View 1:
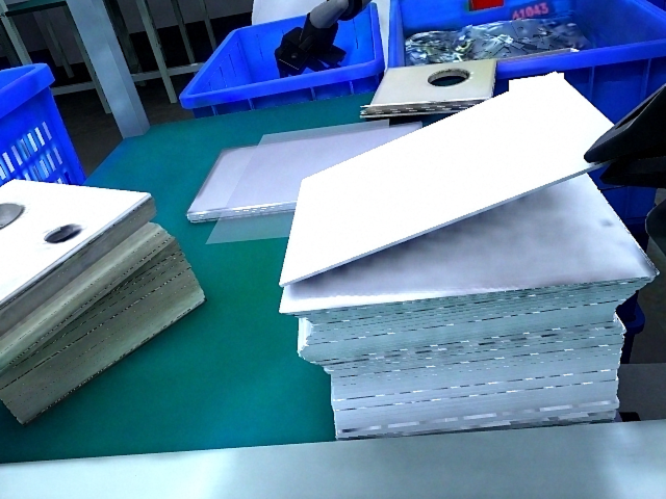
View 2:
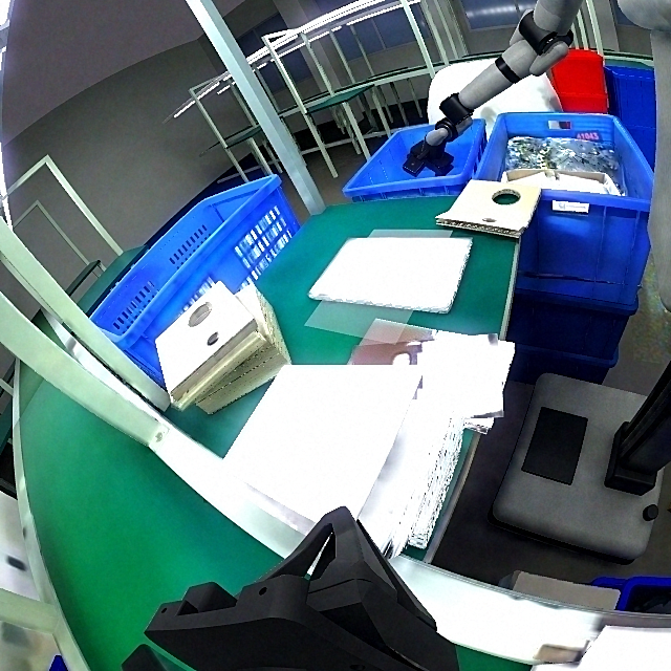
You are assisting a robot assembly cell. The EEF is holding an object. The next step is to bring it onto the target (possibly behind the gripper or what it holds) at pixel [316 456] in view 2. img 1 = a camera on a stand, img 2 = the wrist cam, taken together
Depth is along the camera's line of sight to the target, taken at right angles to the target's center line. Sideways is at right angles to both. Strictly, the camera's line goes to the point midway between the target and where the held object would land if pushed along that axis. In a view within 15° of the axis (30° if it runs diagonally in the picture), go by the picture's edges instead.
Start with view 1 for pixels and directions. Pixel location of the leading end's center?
(431, 171)
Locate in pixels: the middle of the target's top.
(445, 224)
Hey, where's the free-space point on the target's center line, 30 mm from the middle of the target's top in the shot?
(440, 169)
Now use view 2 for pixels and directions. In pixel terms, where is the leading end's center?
(305, 428)
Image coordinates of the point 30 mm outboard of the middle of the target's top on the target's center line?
(297, 441)
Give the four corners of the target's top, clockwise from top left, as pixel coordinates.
(281, 375), (441, 417), (372, 571), (218, 478)
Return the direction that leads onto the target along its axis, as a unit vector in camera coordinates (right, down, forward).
[0.39, 0.63, 0.67]
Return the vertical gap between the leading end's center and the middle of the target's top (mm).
23.6 mm
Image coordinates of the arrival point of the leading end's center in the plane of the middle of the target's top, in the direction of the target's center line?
(320, 440)
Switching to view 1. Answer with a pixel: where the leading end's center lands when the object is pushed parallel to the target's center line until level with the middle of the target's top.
(435, 212)
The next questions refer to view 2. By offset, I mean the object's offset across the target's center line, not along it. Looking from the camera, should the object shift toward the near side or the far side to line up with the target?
Near side
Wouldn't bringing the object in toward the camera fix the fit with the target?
Yes
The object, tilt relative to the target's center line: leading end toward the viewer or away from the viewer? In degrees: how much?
Toward, 15.7°
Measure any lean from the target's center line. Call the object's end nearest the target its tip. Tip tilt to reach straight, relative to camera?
15.7° away from the camera.
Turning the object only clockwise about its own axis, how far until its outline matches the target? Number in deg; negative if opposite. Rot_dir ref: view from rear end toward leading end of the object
1.4
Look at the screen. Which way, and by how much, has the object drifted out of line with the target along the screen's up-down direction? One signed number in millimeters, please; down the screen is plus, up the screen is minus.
-11.2 mm
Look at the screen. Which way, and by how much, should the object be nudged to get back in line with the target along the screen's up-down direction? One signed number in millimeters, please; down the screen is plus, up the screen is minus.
+11.2 mm
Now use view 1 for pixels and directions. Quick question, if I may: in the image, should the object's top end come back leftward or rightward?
It should come back 15.8° rightward.
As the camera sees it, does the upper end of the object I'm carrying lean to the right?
No
